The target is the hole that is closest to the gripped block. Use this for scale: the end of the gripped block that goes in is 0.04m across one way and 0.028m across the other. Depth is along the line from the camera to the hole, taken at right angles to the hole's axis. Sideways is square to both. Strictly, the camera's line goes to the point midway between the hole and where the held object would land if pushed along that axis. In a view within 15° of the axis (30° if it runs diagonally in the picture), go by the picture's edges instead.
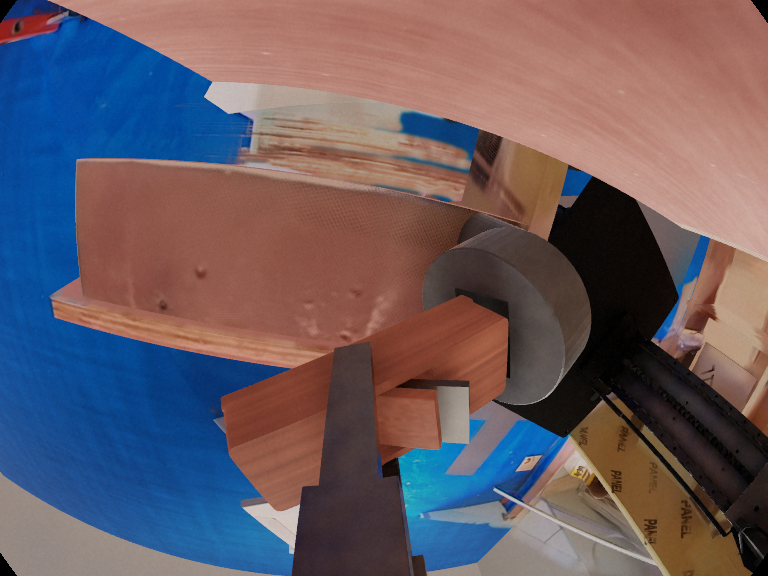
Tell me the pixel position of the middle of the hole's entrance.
(483,333)
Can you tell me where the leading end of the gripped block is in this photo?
(484,342)
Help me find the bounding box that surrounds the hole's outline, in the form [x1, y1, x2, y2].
[454, 287, 510, 378]
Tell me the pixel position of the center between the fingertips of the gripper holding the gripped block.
(368,402)
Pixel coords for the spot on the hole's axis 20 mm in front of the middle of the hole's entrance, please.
(454,356)
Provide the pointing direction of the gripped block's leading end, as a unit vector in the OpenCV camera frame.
[0.87, -0.34, 0.36]
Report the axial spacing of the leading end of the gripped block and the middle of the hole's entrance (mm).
5
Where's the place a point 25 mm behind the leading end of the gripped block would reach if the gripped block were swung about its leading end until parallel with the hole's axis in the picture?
(446,374)
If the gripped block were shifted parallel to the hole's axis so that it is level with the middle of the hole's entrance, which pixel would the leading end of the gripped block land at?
(491,337)
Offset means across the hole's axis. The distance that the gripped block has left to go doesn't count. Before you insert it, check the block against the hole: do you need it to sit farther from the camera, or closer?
Farther
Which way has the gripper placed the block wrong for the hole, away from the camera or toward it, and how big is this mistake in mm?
Toward the camera, 3 mm.
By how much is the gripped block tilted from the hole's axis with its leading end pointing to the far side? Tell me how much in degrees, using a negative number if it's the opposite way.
-4.2
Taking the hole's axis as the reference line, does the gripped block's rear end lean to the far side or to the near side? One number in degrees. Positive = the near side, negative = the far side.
-4.2
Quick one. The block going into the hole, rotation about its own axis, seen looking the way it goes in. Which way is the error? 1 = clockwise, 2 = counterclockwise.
1
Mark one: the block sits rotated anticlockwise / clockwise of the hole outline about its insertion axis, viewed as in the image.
clockwise
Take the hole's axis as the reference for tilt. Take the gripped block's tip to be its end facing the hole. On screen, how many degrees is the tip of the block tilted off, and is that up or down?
8.2°, down
